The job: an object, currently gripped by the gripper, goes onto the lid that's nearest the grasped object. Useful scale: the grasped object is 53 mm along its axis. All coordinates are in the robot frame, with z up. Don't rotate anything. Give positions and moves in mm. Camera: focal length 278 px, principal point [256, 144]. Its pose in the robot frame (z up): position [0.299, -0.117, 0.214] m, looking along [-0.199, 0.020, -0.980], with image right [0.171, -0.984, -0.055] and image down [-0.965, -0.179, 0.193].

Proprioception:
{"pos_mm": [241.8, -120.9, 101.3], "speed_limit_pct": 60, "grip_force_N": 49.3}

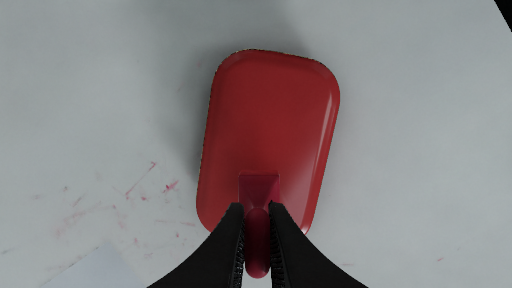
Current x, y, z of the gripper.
[241.8, -120.9, 101.3]
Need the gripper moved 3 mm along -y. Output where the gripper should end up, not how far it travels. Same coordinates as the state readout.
[241.8, -123.9, 101.3]
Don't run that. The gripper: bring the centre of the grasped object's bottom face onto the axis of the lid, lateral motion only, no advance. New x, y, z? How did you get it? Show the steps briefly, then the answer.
Now at [241.8, -120.9, 101.3]
Move by [20.8, 2.5, 0.0]
x: 241.8 + 20.8 = 262.6
y: -120.9 + 2.5 = -118.4
z: 101.3 + 0.0 = 101.3
Final answer: [262.6, -118.4, 101.3]
